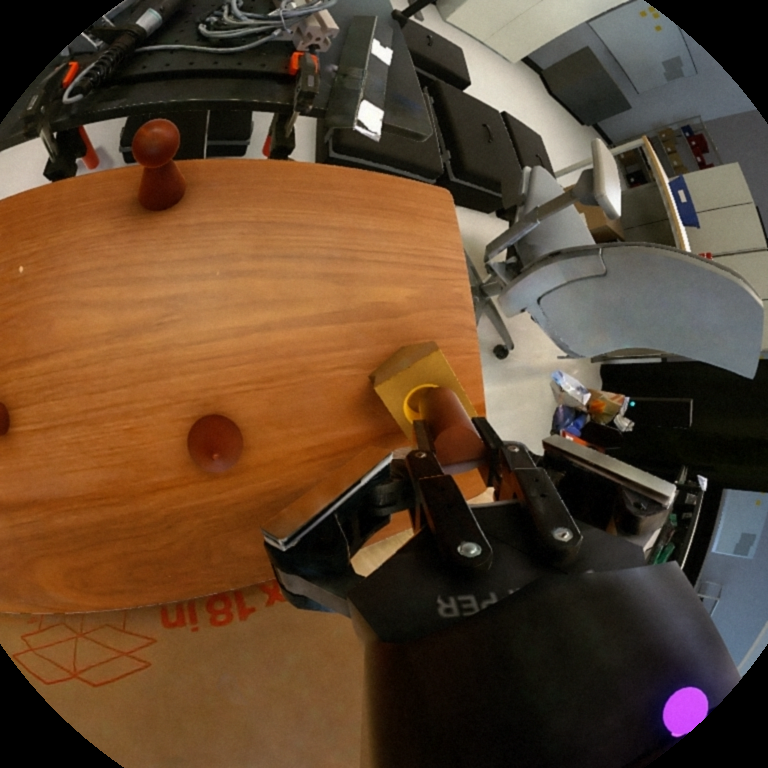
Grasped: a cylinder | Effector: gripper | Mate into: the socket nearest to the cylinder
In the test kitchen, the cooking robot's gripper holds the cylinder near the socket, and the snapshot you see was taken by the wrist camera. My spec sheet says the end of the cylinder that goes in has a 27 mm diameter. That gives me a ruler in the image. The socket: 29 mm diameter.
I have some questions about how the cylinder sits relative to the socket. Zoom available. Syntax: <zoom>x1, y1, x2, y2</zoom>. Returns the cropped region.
<zoom>390, 360, 540, 510</zoom>
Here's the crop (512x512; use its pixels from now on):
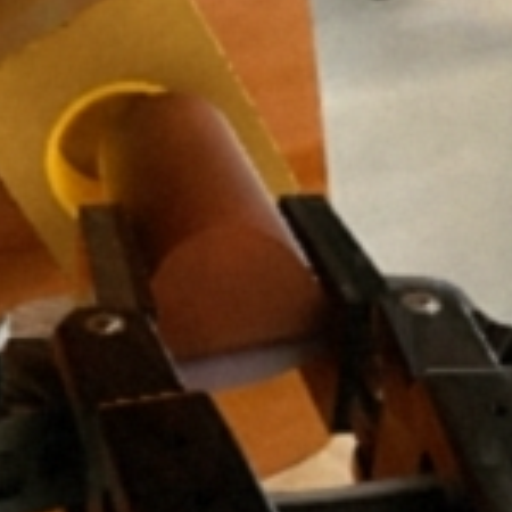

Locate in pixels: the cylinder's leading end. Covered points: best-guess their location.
(167,157)

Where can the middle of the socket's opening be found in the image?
(128,160)

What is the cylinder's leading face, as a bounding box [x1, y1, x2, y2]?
[98, 90, 235, 221]

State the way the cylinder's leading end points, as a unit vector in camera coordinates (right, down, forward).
[0.04, -0.28, 0.96]

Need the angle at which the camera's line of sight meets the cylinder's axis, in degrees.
21 degrees

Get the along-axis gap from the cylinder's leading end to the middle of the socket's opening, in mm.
6.7 mm

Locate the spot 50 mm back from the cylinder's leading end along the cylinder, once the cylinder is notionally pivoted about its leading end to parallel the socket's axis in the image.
(209,277)

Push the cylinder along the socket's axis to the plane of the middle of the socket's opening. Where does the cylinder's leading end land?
(163,145)
